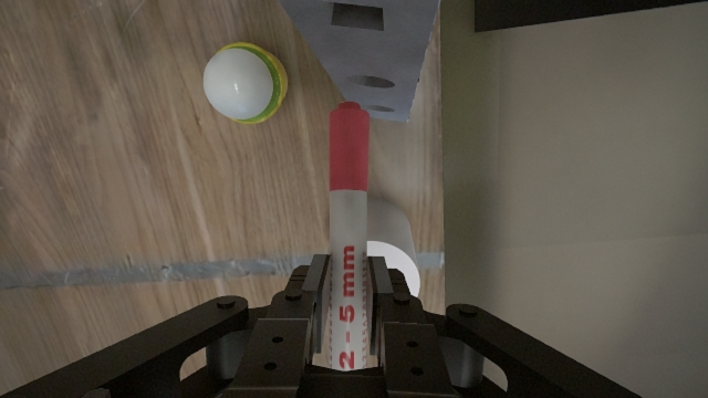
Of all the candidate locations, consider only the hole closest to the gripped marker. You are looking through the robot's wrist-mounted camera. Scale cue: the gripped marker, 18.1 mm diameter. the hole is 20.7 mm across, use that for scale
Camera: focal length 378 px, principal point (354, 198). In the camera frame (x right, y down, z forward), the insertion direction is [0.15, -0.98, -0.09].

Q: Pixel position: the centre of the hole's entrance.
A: (371, 81)

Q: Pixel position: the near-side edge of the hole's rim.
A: (372, 76)

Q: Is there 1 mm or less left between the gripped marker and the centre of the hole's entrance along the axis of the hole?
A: No

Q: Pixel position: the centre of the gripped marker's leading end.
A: (349, 104)

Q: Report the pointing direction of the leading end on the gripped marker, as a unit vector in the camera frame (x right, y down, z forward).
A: [0.00, -0.99, 0.11]

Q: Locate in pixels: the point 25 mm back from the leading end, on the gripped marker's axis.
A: (348, 161)

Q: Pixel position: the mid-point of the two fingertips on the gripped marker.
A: (348, 284)

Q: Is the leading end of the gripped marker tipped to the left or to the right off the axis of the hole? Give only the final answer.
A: Left

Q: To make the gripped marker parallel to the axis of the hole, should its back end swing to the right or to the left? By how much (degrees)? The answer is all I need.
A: Left, 8 degrees

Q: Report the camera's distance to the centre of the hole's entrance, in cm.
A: 17.2 cm

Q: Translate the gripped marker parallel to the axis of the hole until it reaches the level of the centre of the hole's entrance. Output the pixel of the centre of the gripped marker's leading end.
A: (352, 79)

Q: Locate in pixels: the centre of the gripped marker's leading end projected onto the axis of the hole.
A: (367, 107)

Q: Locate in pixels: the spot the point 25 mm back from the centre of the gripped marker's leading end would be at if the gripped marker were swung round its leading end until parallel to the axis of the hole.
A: (340, 161)

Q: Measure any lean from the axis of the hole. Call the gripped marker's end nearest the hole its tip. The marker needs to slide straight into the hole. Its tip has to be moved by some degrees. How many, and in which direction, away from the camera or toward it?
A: 11 degrees, toward the camera.

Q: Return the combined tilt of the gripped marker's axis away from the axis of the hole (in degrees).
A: 14 degrees

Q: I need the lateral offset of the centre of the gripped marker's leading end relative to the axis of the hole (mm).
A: 8.2 mm
